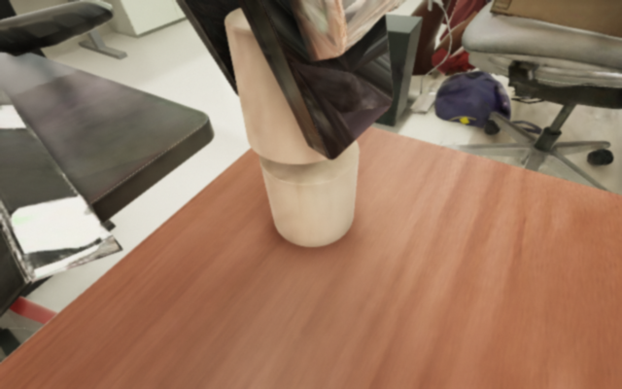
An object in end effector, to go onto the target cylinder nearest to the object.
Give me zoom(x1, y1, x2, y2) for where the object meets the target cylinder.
zoom(180, 40, 380, 240)
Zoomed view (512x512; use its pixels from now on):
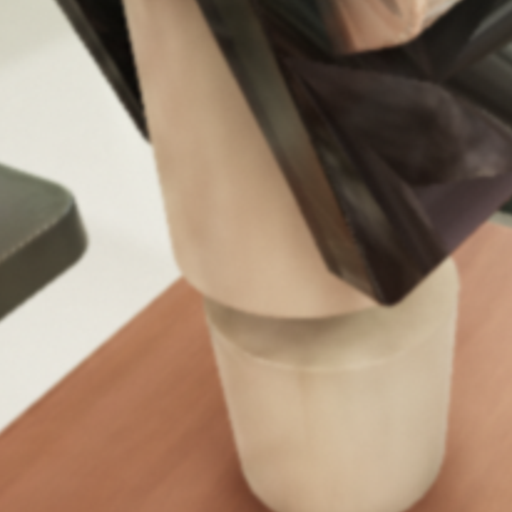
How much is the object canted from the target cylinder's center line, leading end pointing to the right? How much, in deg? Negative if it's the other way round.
-3
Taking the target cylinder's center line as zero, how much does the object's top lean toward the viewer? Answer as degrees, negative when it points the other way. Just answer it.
-2
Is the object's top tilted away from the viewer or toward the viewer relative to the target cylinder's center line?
away
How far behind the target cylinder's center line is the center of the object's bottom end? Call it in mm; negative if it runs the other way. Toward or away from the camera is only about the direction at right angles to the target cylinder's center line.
2
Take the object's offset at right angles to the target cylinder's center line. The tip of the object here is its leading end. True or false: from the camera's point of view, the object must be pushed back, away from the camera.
False
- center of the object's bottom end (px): (306, 238)
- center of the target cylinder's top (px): (329, 278)
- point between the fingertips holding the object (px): (326, 160)
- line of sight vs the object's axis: 57°
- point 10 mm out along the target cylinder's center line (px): (322, 200)
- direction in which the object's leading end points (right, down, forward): [0.02, 0.71, 0.70]
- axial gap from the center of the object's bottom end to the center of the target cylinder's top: 4 mm
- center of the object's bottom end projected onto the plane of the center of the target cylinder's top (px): (310, 270)
